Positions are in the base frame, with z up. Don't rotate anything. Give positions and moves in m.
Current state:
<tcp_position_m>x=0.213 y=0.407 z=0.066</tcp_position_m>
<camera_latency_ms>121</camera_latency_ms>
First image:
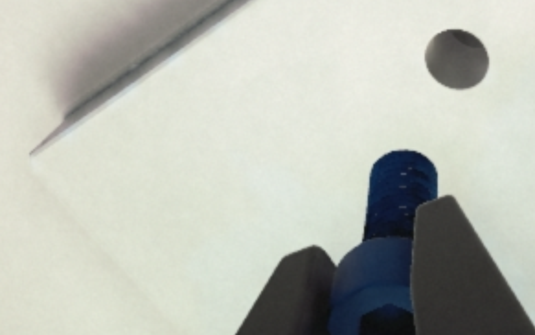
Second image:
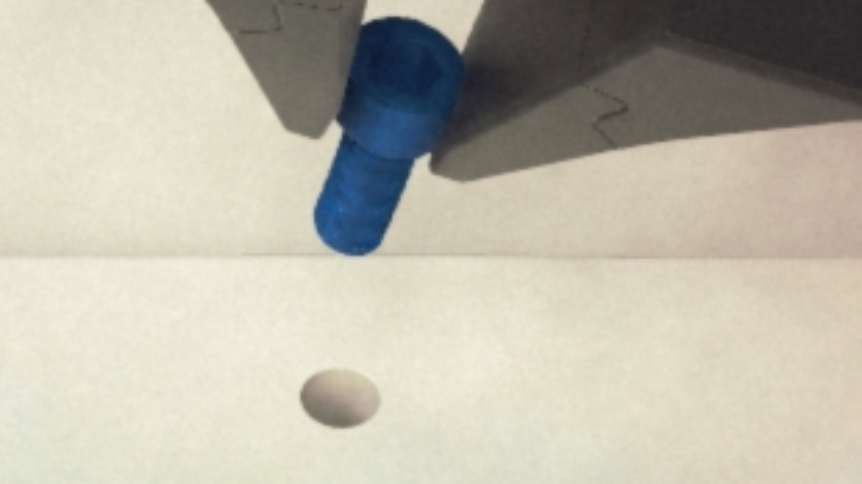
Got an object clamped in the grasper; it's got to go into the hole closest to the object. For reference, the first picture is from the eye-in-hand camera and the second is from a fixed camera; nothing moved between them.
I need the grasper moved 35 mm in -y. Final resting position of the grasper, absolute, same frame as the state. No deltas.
x=0.213 y=0.372 z=0.066

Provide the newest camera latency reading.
121 ms

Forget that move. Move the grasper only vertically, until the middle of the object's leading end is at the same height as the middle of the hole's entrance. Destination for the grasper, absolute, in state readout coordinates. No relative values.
x=0.213 y=0.407 z=0.037
